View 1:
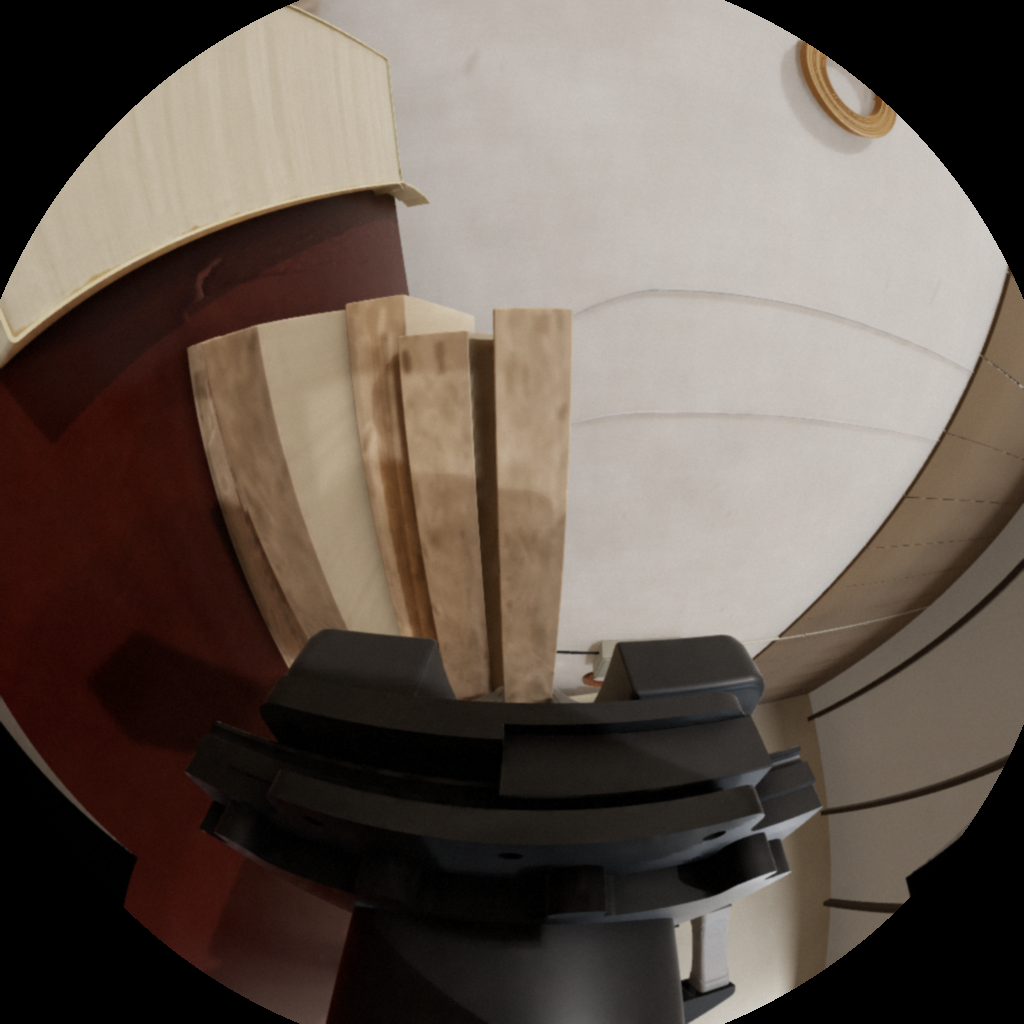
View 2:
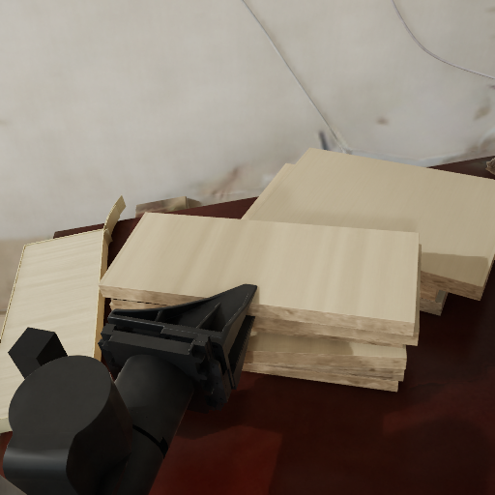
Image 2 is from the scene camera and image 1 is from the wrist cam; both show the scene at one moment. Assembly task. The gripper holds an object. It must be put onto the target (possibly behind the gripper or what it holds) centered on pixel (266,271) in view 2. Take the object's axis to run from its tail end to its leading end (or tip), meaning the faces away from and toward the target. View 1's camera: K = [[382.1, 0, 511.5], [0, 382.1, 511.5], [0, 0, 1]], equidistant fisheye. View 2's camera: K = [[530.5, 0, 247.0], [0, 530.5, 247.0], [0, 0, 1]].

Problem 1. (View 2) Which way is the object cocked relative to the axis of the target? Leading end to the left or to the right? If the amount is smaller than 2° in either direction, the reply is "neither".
neither

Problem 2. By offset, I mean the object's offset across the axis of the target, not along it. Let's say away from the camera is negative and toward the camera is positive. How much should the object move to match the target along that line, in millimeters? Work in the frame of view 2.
-3.1 mm

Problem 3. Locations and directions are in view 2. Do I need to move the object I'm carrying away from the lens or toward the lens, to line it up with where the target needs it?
I need to move it away from the lens.

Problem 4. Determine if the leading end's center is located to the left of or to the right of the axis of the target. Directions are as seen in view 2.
Left

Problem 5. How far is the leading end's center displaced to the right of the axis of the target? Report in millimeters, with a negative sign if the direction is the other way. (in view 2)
-5.2

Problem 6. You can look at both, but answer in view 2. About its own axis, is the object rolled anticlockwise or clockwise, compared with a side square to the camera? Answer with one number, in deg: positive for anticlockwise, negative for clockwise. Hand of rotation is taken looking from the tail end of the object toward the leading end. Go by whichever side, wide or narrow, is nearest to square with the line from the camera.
-20

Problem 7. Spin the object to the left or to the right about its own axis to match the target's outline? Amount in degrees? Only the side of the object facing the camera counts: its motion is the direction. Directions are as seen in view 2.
Right, 1°

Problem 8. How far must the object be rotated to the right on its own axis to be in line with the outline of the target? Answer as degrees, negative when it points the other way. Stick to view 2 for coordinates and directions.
1

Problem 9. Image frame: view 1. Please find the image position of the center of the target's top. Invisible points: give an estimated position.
[506, 634]

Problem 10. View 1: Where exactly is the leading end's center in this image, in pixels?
[513, 635]

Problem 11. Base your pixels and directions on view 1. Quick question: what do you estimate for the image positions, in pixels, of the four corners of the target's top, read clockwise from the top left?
[468, 328], [506, 335], [516, 705], [507, 826]

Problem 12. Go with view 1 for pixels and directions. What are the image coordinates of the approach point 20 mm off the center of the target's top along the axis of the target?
[546, 635]

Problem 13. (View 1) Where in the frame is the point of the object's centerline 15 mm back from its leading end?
[544, 636]

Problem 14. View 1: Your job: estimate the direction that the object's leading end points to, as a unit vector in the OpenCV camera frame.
[-1.00, -0.02, 0.06]

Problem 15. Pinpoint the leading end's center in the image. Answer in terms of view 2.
[260, 271]

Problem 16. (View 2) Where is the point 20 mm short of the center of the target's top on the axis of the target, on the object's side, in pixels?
[263, 255]

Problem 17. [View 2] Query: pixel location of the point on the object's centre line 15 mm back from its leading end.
[259, 259]

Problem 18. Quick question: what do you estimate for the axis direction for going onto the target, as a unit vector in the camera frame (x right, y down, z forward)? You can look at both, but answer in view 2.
[0.13, 0.75, 0.65]

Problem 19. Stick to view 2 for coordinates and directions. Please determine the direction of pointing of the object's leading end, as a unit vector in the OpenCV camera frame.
[0.12, 0.75, 0.65]

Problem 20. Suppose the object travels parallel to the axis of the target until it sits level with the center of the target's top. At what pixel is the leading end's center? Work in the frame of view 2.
[261, 274]

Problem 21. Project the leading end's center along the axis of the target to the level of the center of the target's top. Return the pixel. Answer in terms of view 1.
[505, 635]

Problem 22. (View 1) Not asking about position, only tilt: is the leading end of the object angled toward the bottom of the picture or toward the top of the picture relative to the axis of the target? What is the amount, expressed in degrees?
Up, 1°

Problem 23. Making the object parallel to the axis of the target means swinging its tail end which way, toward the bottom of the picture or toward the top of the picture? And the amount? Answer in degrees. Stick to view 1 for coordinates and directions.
Up, 1°
